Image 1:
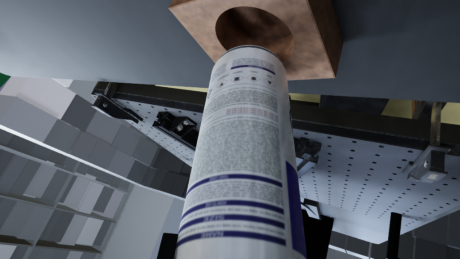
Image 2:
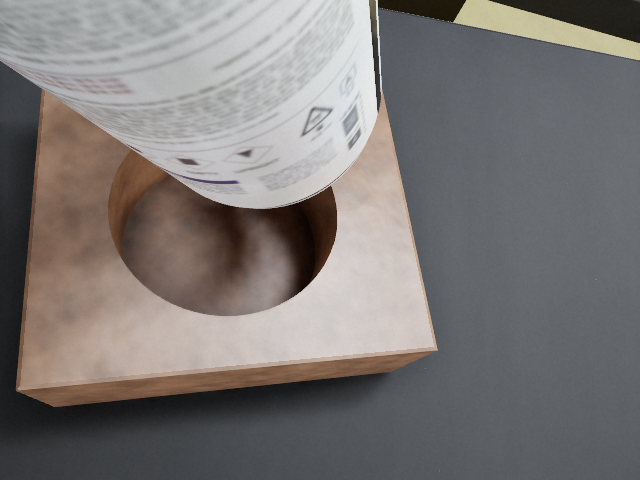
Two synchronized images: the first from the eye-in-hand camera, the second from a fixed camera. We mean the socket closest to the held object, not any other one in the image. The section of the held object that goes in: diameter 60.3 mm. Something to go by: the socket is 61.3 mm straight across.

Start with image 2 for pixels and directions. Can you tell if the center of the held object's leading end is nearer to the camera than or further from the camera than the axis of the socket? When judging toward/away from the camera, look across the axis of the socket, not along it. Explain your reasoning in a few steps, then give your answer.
Image 2: leading end at (266, 101), socket at (228, 206)
Image 1: leading end at (248, 77), socket at (253, 39)
Let g be the gap along the axis, d the offset away from image 2's camera, and s the offset to the right in image 2
s ≈ 4.8 mm
In image 2 it looks 28.8 mm out along the axis: 0.45 g + 0.89 d - 0.03 s = 28.8
In image 1 it looks 28.1 mm out along the axis: 0.78 g + 0.55 d + 0.29 s = 28.1
Solving: g = 17.6 mm, d = 23.6 mm
Final answer: Further
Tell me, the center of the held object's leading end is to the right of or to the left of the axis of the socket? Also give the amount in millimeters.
4.8 mm right
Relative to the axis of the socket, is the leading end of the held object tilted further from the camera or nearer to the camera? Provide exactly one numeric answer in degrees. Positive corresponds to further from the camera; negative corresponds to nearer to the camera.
17
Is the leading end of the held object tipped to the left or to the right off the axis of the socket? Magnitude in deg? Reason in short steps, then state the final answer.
Leading end at (266, 101)
30 mm back along its center line: (231, 39)
If it were straight, that would be at (285, 11)
The difference has a component of 47.9 px to the left
At about 4.89 px/mm, that's 47.9 / 4.89 = 9.8 mm
Its rear end leans asin(9.8 / 30) = 19° that way, so its leading end points to the right
Final answer: 19° right
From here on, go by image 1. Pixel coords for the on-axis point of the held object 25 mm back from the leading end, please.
(247, 97)
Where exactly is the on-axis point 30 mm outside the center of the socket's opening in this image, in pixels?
(241, 72)
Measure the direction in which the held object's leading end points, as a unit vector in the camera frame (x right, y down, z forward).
[0.08, -0.74, 0.67]
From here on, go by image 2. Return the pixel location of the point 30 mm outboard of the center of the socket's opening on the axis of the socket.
(237, 145)
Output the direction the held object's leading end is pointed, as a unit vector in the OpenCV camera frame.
[0.14, 0.16, 0.98]
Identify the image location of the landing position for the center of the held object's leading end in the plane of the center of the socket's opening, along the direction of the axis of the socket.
(258, 138)
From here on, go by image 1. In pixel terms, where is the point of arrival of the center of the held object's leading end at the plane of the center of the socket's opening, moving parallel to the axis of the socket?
(254, 60)
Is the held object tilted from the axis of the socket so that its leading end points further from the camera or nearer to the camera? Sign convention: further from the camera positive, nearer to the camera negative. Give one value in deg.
24
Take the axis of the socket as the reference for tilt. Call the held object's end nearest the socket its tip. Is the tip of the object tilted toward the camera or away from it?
away
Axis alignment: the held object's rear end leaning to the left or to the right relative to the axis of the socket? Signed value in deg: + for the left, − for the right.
-10
